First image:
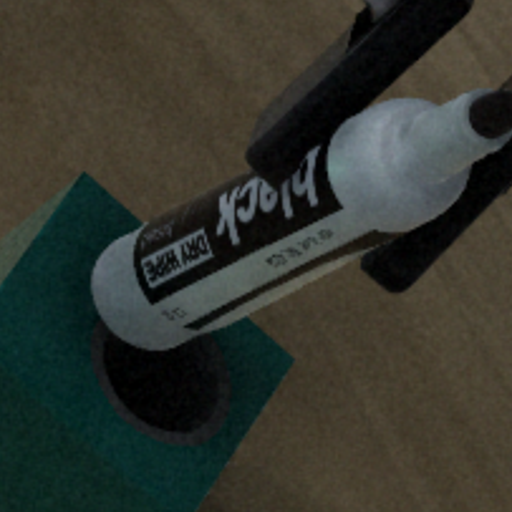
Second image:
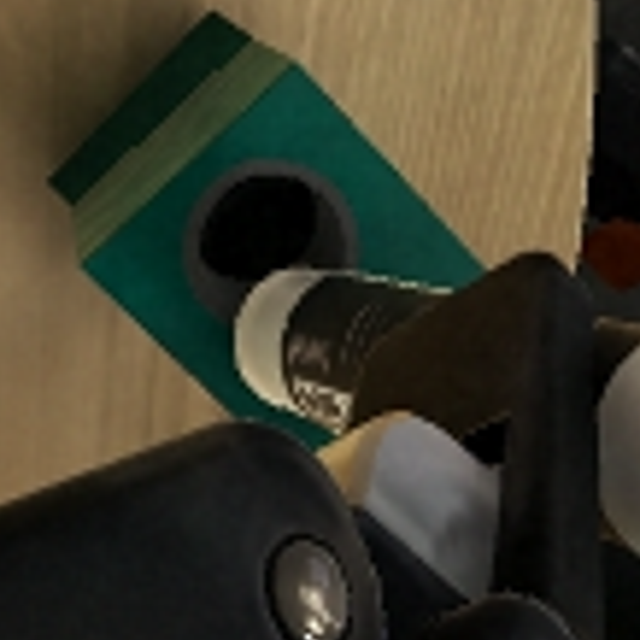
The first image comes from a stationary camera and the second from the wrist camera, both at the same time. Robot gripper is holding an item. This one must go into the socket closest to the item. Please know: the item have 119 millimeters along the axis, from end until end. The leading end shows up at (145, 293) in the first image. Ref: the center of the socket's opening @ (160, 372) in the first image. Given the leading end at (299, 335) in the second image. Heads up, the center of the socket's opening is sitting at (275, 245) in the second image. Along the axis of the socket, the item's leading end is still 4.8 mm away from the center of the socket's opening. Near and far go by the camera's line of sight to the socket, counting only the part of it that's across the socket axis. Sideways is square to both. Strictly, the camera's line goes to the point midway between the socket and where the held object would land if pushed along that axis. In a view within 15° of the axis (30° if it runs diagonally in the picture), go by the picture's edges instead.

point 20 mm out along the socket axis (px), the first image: (230, 322)
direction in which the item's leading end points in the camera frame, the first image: [-0.31, 0.20, 0.93]
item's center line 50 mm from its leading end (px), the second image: (484, 389)
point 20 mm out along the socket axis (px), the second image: (305, 285)
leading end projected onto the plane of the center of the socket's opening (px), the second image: (292, 324)
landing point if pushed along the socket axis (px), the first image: (129, 305)
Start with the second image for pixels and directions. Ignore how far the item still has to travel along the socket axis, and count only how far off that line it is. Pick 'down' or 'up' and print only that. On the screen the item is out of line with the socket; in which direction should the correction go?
up
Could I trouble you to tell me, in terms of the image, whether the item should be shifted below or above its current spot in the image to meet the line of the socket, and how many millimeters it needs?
Above, 11.2 mm
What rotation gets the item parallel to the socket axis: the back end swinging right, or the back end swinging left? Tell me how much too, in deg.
left, 10°
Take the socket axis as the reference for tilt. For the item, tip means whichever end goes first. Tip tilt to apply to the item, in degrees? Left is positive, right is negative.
-10°
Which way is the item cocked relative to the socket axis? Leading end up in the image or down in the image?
down
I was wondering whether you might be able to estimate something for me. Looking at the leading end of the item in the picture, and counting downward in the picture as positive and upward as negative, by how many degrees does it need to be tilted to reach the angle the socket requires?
-11°
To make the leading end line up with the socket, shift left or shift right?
left
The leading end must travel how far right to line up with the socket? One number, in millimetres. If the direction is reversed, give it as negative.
-2.3
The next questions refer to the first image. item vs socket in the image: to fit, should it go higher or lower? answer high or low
low
